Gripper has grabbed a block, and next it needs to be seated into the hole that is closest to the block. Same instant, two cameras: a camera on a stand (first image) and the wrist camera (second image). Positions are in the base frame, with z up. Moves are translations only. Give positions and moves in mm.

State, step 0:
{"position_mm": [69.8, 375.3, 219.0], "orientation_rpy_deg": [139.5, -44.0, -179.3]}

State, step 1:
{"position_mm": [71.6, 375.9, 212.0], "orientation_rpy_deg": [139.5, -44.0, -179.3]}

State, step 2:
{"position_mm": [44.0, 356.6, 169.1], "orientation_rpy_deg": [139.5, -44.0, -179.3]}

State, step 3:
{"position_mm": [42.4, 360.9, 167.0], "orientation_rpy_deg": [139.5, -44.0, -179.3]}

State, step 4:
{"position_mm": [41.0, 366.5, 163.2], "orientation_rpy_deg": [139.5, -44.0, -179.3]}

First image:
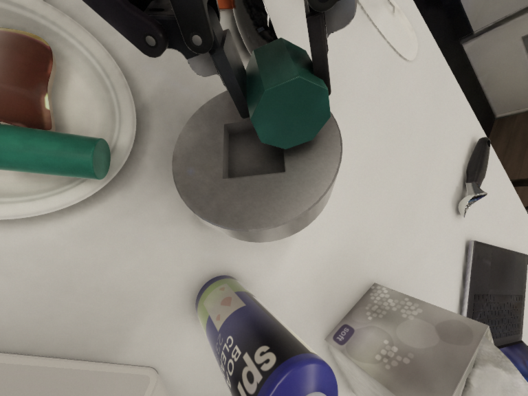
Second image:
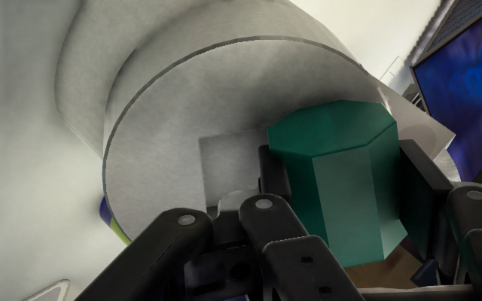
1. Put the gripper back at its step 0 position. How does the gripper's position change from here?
[28.8, 8.8, 55.8]
